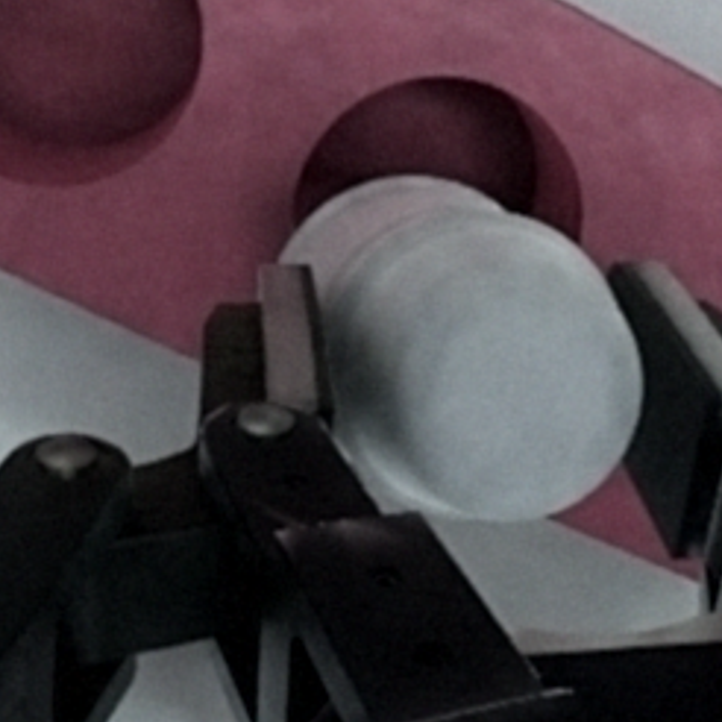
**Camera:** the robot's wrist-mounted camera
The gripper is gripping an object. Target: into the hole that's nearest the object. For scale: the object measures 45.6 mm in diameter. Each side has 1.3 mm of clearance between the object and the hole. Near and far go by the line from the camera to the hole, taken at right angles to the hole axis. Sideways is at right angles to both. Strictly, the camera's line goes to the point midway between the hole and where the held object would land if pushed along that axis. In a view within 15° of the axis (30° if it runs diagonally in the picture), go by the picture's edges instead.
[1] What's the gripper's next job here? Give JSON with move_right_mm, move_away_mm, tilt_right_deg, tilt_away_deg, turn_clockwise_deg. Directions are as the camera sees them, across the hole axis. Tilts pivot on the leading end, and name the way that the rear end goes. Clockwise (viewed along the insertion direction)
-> {"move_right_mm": 10.9, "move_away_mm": -9.4, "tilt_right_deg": -7, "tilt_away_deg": 10, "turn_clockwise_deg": 0}
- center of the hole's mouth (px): (439, 223)
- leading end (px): (409, 322)
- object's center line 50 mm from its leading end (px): (476, 367)
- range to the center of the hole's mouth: 21.5 cm
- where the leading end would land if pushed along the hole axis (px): (401, 302)
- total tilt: 12°
